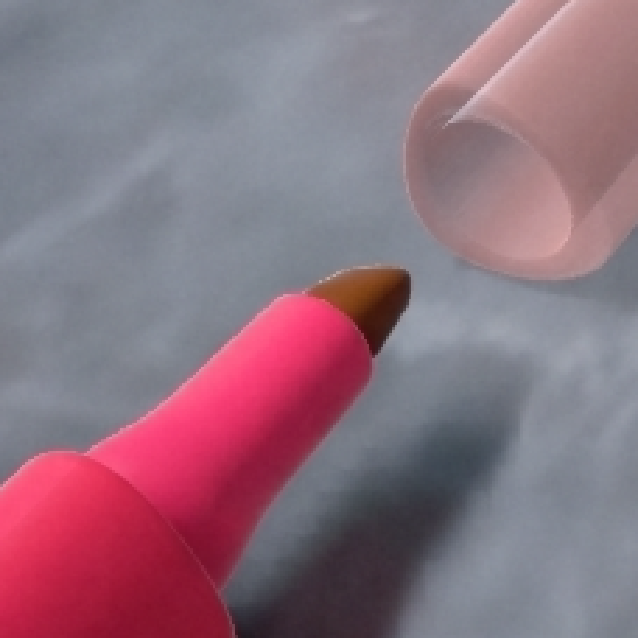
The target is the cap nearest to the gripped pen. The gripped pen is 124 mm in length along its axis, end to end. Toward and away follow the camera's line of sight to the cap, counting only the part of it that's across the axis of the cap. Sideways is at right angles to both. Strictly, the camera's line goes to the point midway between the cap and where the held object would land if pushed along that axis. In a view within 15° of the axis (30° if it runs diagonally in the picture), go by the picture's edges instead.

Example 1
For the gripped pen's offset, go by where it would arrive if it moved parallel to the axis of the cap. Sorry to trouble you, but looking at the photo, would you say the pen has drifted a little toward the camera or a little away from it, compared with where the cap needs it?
toward
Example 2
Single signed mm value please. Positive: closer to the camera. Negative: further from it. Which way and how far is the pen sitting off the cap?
1.7
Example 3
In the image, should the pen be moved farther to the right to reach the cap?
Yes
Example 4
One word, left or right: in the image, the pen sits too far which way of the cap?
left
